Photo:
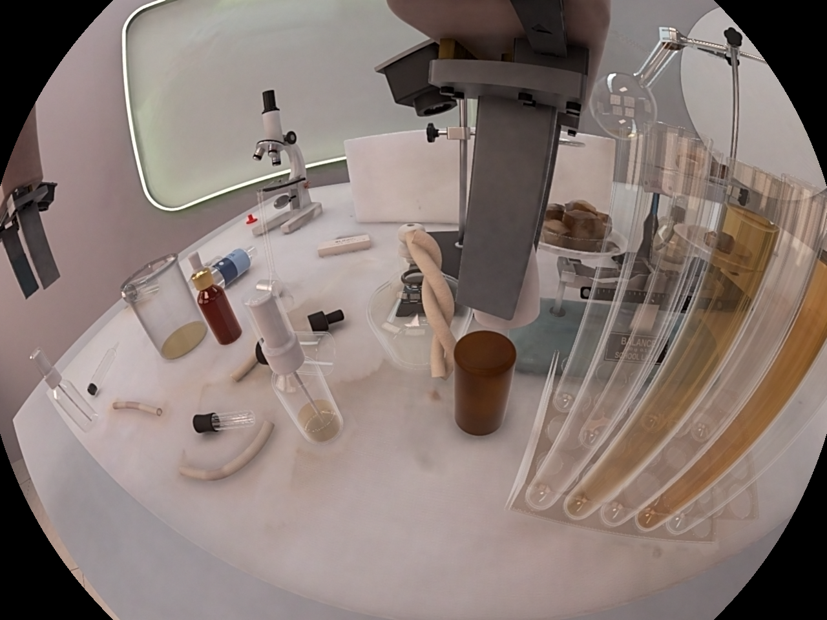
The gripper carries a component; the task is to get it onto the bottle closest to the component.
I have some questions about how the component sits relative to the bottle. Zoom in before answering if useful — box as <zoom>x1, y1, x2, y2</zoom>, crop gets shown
<zoom>440, 260, 590, 410</zoom>
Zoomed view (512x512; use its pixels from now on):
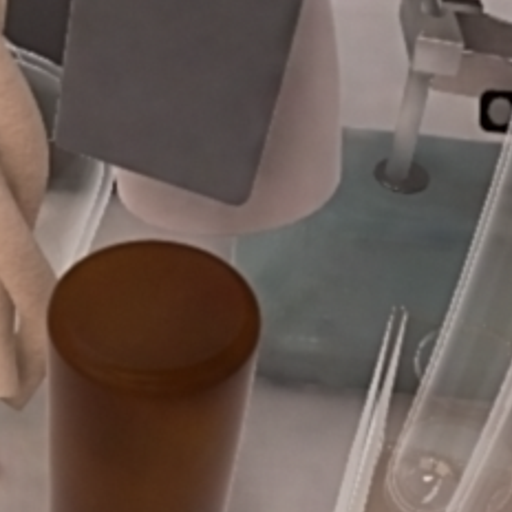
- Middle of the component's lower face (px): [228, 176]
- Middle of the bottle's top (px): [155, 299]
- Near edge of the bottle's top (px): [145, 375]
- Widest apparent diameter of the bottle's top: 207 px
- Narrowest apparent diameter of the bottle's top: 140 px
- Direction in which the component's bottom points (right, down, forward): [0.21, 0.88, 0.44]
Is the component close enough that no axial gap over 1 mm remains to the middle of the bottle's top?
No
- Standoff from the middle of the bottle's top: 22 mm
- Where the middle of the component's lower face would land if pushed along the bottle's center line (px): [214, 302]
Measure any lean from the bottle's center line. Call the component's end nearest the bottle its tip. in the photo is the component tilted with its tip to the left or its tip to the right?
right
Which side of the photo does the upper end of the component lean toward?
The left.
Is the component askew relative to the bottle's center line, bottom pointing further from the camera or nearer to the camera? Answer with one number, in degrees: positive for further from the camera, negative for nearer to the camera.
-6
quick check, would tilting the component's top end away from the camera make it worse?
yes
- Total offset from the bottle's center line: 8 mm
